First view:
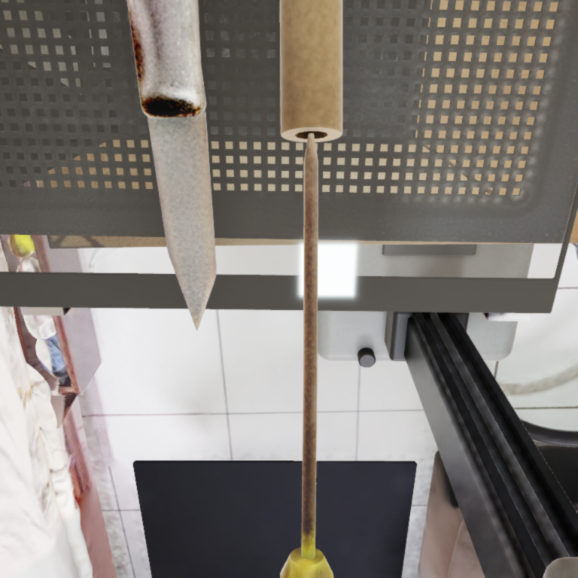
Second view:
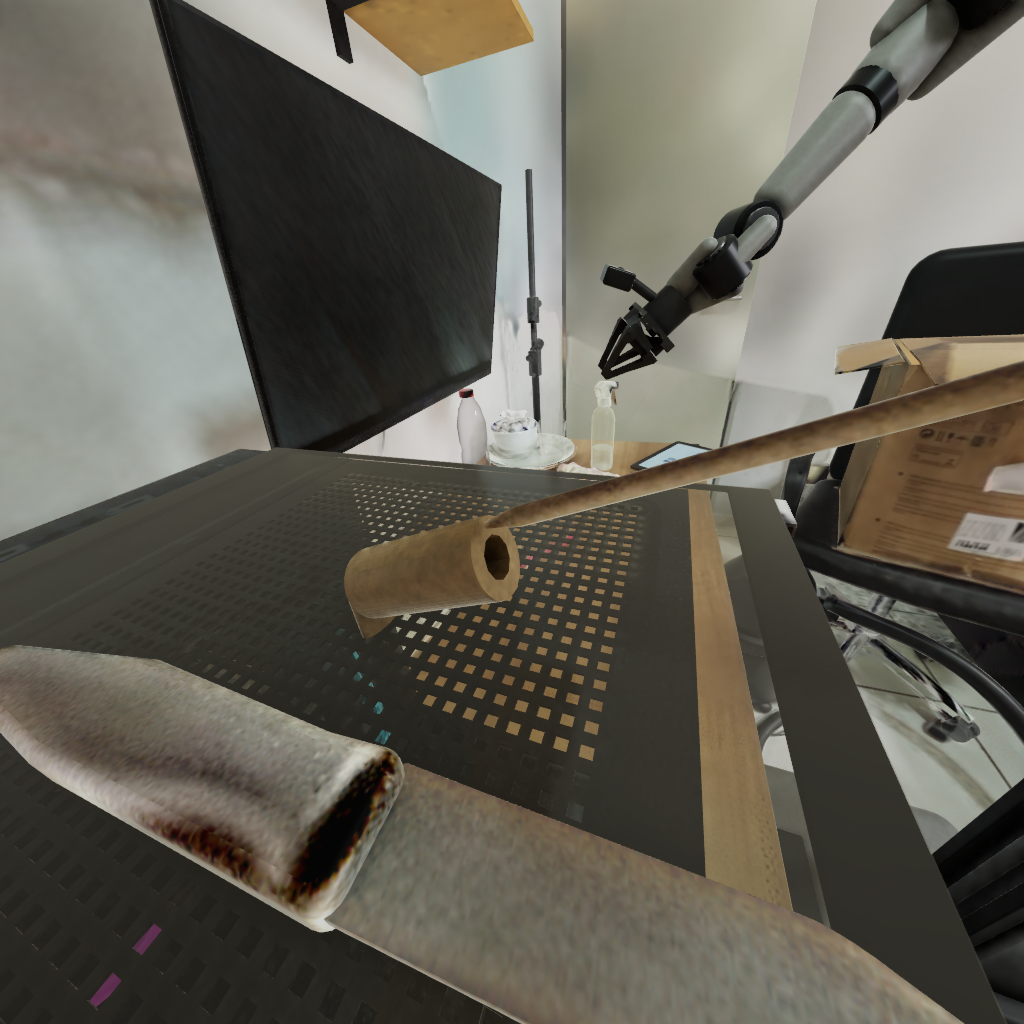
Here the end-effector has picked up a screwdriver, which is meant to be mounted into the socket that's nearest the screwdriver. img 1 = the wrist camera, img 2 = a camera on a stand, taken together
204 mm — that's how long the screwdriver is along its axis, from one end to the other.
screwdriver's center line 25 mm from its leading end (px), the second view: (601, 495)
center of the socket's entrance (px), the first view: (311, 135)

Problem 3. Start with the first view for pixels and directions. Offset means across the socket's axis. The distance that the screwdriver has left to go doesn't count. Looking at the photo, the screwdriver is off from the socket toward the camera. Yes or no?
Yes

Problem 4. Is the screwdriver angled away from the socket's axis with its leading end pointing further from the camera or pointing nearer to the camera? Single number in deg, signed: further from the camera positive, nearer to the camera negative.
0
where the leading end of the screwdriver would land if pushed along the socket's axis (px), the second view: (479, 526)
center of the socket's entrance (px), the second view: (497, 556)
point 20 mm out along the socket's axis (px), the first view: (311, 200)
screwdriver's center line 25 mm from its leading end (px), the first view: (310, 219)
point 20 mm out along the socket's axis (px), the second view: (583, 539)
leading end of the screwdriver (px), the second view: (486, 525)
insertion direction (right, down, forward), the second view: [-0.84, 0.23, 0.49]
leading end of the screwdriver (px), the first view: (311, 133)
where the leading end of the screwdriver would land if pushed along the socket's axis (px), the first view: (311, 128)
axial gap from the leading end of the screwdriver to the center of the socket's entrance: 1.7 mm
